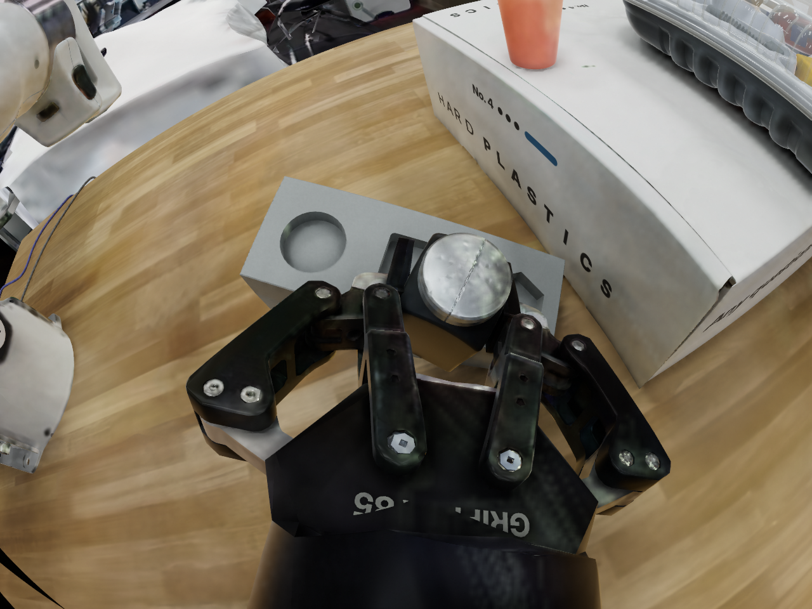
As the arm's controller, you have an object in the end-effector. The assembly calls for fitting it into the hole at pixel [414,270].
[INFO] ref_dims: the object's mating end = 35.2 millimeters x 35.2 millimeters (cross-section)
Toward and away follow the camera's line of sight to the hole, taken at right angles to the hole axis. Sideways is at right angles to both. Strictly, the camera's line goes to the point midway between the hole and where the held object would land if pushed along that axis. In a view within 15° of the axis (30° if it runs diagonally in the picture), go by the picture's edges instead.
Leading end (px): [433, 324]
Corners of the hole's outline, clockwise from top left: [391, 231], [455, 250], [439, 312], [371, 292]
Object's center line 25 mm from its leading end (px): [442, 310]
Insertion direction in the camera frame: [-0.10, 0.27, 0.96]
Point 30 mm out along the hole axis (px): [422, 247]
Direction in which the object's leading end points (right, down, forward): [-0.09, 0.29, 0.95]
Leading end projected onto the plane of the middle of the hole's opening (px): [430, 328]
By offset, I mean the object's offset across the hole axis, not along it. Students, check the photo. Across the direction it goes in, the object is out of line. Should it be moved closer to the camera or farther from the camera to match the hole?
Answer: Farther
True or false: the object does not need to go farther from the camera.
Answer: False
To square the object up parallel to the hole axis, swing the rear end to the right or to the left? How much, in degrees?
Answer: 1 degree right
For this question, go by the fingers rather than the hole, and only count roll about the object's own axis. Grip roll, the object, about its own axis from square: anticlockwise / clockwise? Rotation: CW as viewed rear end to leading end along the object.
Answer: Clockwise
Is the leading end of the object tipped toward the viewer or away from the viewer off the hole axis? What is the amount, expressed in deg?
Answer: 1 degree toward
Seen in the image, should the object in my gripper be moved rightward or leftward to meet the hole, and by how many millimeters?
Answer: Leftward, 20 mm
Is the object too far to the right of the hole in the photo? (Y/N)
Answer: Y
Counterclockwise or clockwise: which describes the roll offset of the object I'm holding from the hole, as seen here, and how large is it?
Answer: Clockwise, 11°.
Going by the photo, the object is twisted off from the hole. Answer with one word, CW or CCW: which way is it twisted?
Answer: CW
